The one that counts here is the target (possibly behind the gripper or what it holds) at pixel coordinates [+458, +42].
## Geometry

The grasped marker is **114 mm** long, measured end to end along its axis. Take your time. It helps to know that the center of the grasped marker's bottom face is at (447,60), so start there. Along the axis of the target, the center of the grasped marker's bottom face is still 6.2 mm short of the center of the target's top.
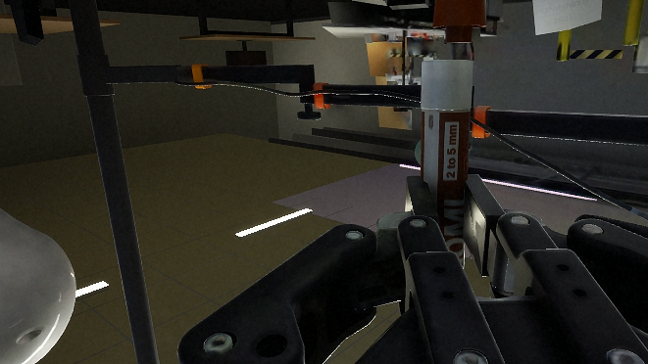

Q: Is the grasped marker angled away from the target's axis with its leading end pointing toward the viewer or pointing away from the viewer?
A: away

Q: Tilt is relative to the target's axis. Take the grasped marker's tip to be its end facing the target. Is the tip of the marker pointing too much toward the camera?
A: No

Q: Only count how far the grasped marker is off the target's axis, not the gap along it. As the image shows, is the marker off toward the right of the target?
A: No

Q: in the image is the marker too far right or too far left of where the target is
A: too far left
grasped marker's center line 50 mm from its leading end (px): (443,198)
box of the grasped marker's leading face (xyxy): [421, 59, 473, 61]
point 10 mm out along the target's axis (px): (457,71)
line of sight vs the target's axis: 88°
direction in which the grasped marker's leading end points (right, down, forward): [-0.01, -0.97, -0.23]
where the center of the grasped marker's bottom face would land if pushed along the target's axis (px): (447,42)
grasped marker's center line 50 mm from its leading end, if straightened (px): (443,196)
